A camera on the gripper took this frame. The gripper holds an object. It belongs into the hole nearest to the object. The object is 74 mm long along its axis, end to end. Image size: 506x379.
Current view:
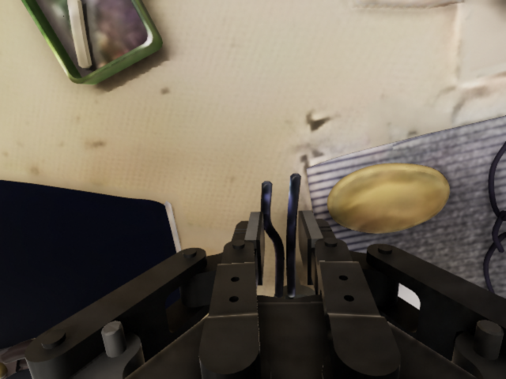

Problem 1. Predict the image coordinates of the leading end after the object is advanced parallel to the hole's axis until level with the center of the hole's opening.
[285, 299]

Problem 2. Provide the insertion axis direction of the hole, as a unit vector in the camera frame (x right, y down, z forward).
[0.04, 0.95, 0.30]

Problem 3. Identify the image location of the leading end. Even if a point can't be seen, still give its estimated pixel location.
[285, 297]

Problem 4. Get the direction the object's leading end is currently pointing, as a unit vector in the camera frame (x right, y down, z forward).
[0.01, 0.96, 0.29]

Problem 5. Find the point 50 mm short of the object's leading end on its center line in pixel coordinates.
[286, 217]

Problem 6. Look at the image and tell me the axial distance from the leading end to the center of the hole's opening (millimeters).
1.6 mm

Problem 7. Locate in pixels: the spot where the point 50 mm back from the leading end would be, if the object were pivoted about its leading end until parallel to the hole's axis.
[284, 217]

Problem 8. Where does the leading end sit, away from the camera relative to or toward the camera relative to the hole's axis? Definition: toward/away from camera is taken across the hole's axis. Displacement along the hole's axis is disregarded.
toward

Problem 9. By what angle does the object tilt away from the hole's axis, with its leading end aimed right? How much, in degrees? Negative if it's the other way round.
-1.7

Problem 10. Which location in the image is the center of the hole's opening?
[296, 298]

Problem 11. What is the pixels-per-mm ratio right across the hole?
1.7

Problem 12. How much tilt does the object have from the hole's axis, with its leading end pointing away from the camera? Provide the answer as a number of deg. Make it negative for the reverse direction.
-0.9
